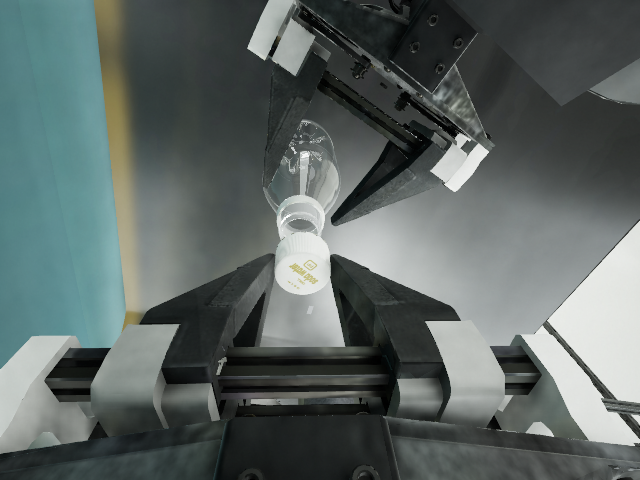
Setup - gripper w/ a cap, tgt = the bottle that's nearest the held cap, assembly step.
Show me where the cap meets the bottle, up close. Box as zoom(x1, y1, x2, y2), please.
zoom(250, 200, 350, 300)
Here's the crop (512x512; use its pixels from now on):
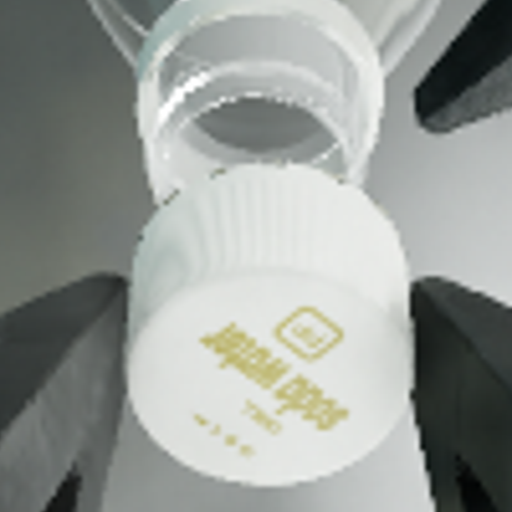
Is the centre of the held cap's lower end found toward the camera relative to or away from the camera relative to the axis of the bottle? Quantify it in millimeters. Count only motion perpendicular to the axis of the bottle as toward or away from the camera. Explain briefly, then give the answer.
Leading end at [270, 276], bottle at [256, 179]
Gap along the axis ≈ 13.6 mm
Pushed straight on, it lands at [271, 210]
Its miss has a component of 30.4 px away from the camera
Scale that way ≈ 7.21 px/mm
Offset = 30.4 / 7.21 = 4.2 mm
So: Away, 4.2 mm
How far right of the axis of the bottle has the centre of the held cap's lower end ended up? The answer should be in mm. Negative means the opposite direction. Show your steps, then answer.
Leading end at [270, 276], bottle at [256, 179]
Gap along the axis ≈ 13.6 mm
Pushed straight on, it lands at [271, 210]
Its miss has a component of 15.8 px right
Scale that way ≈ 8.51 px/mm
Offset = 15.8 / 8.51 = 1.9 mm
So: 1.9
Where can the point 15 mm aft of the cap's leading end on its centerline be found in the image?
[270, 362]
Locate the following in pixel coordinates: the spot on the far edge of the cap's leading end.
[267, 382]
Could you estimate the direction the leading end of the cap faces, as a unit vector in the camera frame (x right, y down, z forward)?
[-0.05, -0.55, 0.83]
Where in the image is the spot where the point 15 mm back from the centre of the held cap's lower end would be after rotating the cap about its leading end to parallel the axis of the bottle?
[268, 359]
